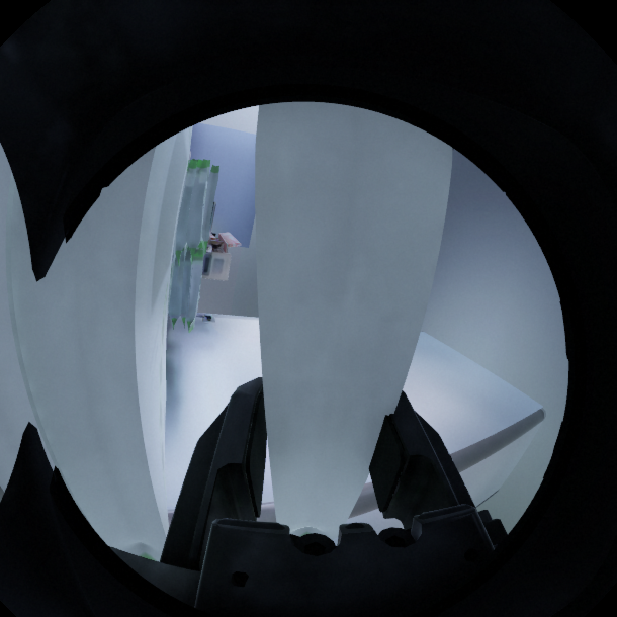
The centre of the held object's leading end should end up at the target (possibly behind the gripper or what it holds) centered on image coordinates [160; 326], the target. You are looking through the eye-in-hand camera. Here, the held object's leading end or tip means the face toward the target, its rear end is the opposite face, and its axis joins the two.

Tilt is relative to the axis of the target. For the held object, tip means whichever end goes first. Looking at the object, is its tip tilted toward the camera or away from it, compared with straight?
away
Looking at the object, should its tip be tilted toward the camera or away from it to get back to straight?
toward
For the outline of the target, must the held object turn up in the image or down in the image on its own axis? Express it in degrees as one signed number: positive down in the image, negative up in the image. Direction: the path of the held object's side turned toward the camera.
-9
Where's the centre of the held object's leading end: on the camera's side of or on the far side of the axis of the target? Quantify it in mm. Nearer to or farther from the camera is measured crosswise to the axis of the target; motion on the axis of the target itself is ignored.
Hard to tell from this view: somewhere between 27 mm to the camera's side and 1 mm to the far side. I'd look again from closer, or from another side.
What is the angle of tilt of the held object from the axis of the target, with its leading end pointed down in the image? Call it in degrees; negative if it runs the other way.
2
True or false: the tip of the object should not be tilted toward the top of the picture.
False
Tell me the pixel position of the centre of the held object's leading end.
(279, 333)
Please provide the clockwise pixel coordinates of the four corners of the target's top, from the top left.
(197, 31), (192, 149), (173, 558), (166, 396)
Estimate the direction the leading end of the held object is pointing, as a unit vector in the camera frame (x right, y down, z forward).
[-1.00, -0.03, -0.01]
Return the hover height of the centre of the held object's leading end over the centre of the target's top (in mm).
56
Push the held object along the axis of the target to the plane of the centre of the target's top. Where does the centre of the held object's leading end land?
(159, 325)
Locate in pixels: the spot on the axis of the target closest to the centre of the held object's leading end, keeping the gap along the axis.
(274, 333)
